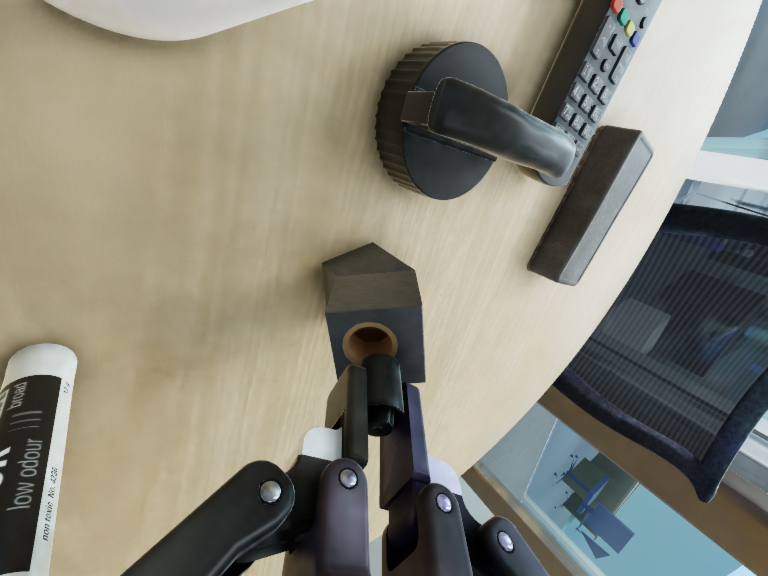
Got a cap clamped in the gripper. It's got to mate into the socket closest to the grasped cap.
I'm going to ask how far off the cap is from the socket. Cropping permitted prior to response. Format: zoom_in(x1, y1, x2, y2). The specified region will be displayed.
zoom_in(280, 300, 430, 450)
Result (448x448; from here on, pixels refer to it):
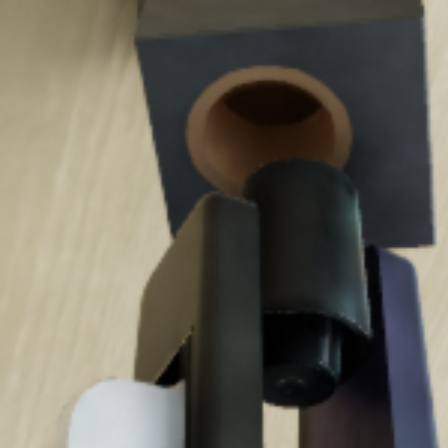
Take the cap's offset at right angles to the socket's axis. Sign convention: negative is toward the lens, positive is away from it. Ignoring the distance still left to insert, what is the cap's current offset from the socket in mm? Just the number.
5.2
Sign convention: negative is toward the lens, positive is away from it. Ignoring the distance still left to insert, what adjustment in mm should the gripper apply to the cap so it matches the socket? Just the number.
-5.2
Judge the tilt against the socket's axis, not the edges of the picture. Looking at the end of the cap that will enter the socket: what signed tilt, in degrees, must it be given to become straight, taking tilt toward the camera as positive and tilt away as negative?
-13°
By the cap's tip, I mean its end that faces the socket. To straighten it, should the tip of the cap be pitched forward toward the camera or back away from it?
The tip should be pitched back away from the camera.
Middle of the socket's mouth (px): [268, 137]
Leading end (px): [299, 195]
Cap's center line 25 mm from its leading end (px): [292, 370]
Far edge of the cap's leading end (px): [296, 232]
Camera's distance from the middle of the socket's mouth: 14.0 cm
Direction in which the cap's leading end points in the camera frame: [0.02, -0.61, 0.79]
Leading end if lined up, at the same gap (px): [267, 161]
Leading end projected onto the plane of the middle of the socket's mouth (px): [299, 170]
